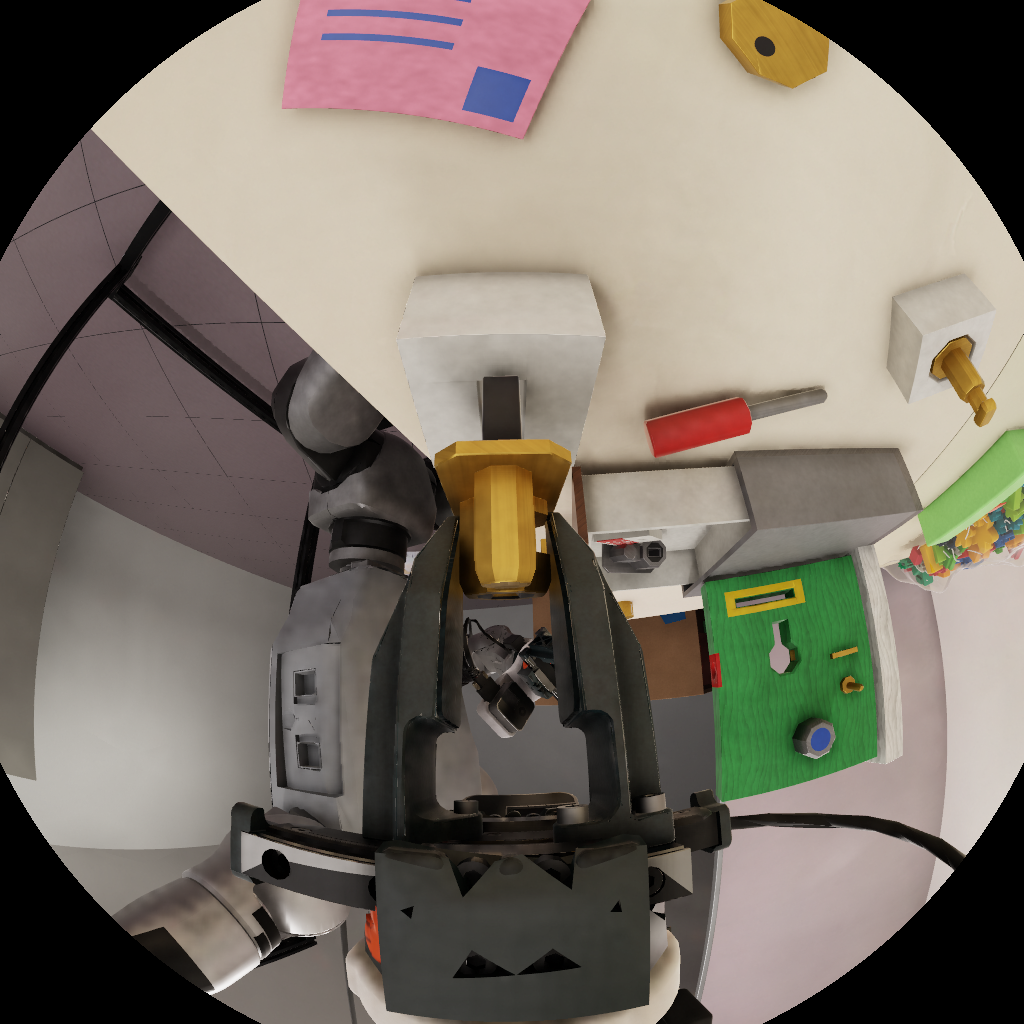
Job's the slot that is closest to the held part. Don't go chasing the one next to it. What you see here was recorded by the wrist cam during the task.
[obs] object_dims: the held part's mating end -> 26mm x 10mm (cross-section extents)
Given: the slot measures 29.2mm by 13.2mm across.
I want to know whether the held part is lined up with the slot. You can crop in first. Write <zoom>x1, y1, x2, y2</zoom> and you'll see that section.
<zoom>380, 200, 790, 610</zoom>
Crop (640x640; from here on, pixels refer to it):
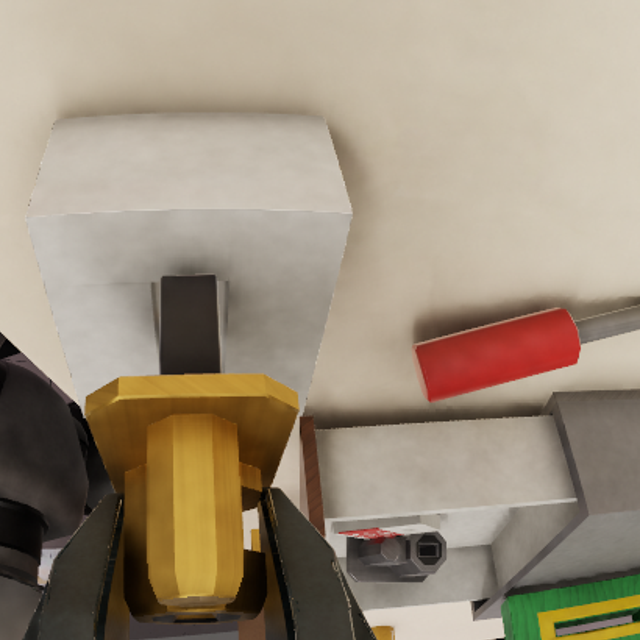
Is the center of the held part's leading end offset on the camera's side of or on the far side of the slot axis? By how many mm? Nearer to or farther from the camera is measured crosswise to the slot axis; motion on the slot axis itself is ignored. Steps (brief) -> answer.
Leading end at [188, 313], slot at [191, 333]
Gap along the axis ≈ 3.5 mm
Pushed straight in, it lands at [189, 299]
Its miss has a component of 33.4 px towards the camera
Scale that way ≈ 3.25 px/mm
Offset = 33.4 / 3.25 = 10.3 mm
=> Camera's side, 10.3 mm
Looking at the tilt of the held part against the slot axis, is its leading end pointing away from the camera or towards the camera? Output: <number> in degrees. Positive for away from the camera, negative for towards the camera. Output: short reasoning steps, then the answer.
If it were straight, the held part would be seen about 48° from end-on
It's seen about 55° from end-on
Its tail end leans 55 - 48 = 7° away from the camera, so its leading end points towards the camera
=> -7
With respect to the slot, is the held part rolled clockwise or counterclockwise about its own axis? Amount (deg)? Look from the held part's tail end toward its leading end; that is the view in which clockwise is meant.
Clockwise, 1 degree
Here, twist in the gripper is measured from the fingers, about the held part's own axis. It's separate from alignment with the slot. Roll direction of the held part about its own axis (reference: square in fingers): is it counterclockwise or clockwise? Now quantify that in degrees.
Clockwise, 1 degree
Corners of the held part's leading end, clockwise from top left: [159, 271], [217, 270], [213, 347], [165, 348]
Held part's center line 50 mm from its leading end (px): [195, 575]
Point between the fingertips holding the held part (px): [192, 496]
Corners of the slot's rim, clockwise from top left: [152, 283], [226, 282], [223, 374], [161, 375]
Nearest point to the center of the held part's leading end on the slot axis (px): [191, 346]
